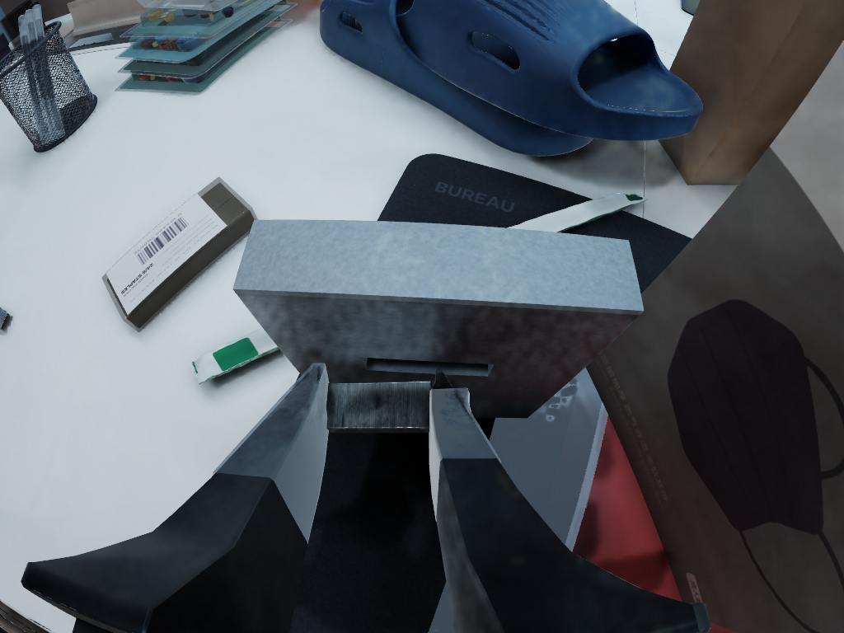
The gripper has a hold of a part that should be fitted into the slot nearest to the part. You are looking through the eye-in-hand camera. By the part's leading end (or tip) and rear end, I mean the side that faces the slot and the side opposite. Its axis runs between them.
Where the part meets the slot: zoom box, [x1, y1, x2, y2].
[140, 203, 570, 633]
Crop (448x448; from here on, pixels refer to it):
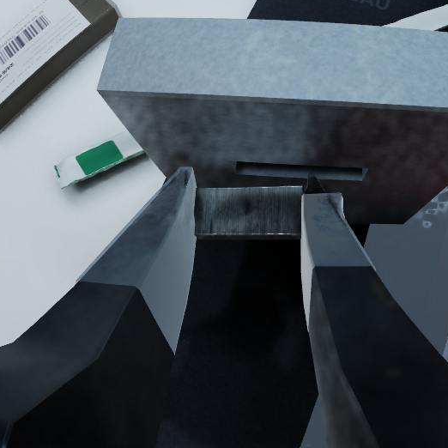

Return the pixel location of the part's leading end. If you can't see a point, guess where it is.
[246, 189]

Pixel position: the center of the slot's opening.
[299, 171]

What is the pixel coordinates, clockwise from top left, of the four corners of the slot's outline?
[230, 160], [368, 168], [362, 180], [235, 174]

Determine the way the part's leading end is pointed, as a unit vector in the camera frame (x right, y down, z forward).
[0.01, -0.89, 0.45]

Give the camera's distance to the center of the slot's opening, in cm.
11.1 cm

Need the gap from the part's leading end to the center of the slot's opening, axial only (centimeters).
0.5

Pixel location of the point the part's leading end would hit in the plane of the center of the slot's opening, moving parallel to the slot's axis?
[248, 171]

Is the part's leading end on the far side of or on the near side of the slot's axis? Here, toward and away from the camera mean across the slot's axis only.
Far side

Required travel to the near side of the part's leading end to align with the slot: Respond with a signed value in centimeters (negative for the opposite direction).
0.3

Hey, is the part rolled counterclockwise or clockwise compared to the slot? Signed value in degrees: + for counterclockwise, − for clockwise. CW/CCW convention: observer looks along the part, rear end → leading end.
10

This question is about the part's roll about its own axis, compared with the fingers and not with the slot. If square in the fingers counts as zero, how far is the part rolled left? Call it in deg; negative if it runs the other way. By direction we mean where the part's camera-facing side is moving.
10

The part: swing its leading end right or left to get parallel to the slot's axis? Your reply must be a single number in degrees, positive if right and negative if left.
2

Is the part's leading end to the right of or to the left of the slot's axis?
Left

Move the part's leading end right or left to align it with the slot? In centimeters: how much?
1.3 cm right
